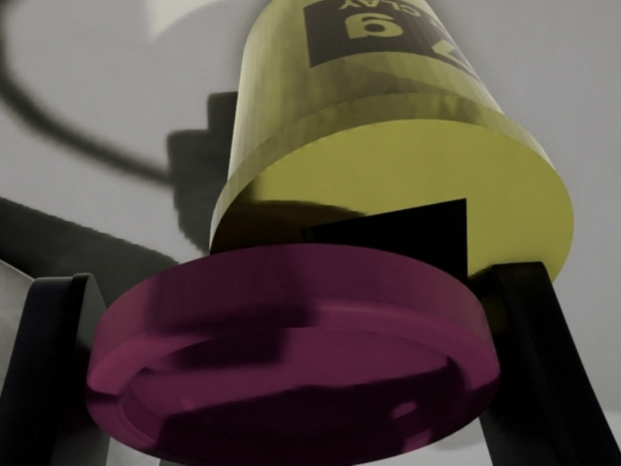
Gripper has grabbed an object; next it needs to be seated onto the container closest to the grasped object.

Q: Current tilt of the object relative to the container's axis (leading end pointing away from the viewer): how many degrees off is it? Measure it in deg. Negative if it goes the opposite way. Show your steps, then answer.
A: If it were straight, the object would be seen about 56° from end-on
It's seen about 64° from end-on
Its rear end leans 64 - 56 = 8° away from the viewer, so its leading end points toward the viewer
Answer: -8

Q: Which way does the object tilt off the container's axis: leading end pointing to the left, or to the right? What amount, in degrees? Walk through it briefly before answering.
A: Leading end at (291, 356)
10 mm back along its center line: (295, 433)
If it were straight, that would be at (296, 428)
The difference has a component of 2.2 px to the left
At about 8.27 px/mm, that's 2.2 / 8.27 = 0.3 mm
Its rear end leans asin(0.3 / 10) = 2° that way, so its leading end points to the right
Answer: 2° right

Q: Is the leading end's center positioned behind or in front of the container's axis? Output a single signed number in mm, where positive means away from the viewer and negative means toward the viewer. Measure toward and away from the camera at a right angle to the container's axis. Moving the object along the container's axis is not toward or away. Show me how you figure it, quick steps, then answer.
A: Leading end at (291, 356), container at (389, 267)
Gap along the axis ≈ 5.0 mm
Pushed straight on, it lands at (289, 324)
Its miss has a component of 43.4 px away from the viewer
Scale that way ≈ 4.75 px/mm
Offset = 43.4 / 4.75 = 9.1 mm
Answer: 9.1

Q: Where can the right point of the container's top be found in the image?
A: (573, 242)

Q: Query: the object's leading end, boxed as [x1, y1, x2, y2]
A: [93, 243, 487, 425]

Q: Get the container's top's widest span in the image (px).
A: 368

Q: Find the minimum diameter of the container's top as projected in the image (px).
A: 243

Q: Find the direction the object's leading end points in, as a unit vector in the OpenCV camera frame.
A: [-0.05, -0.76, 0.65]

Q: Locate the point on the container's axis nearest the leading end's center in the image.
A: (396, 299)
